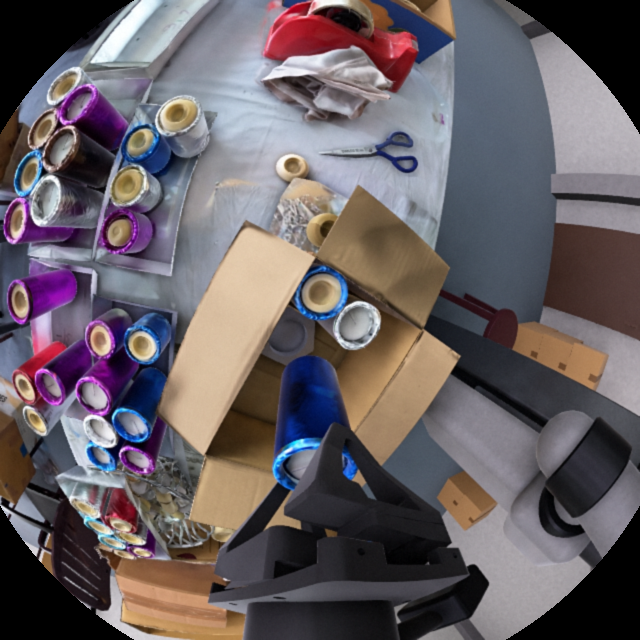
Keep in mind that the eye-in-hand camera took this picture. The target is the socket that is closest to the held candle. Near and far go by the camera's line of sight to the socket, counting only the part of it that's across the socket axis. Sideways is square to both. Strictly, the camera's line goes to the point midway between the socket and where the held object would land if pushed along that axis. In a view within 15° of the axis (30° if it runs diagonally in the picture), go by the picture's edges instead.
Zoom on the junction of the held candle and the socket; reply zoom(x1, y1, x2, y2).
zoom(190, 250, 410, 470)
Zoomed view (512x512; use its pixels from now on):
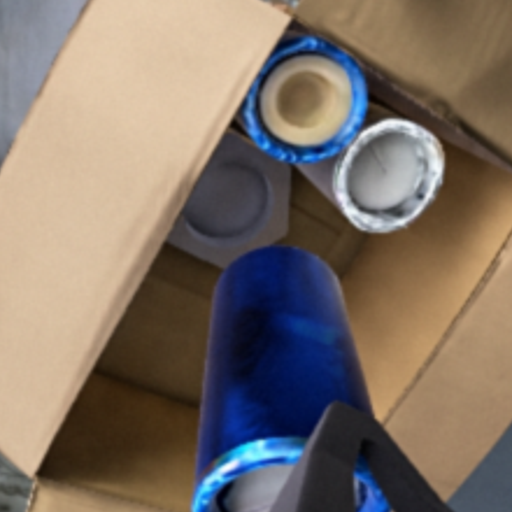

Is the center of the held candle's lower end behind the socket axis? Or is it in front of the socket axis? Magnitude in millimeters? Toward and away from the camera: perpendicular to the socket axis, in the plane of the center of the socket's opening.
behind, 2.0 mm

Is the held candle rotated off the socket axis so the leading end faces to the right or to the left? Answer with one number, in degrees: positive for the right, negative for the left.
13
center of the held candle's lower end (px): [277, 300]
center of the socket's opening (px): [228, 204]
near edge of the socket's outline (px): [207, 164]
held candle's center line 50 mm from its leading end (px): [283, 378]

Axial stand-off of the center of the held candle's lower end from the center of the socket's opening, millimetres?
Can't tell exactly at this size: about 103 to 137 mm. A closer look would settle it.
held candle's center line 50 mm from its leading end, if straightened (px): [317, 371]
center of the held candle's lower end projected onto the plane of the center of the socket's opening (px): [228, 208]
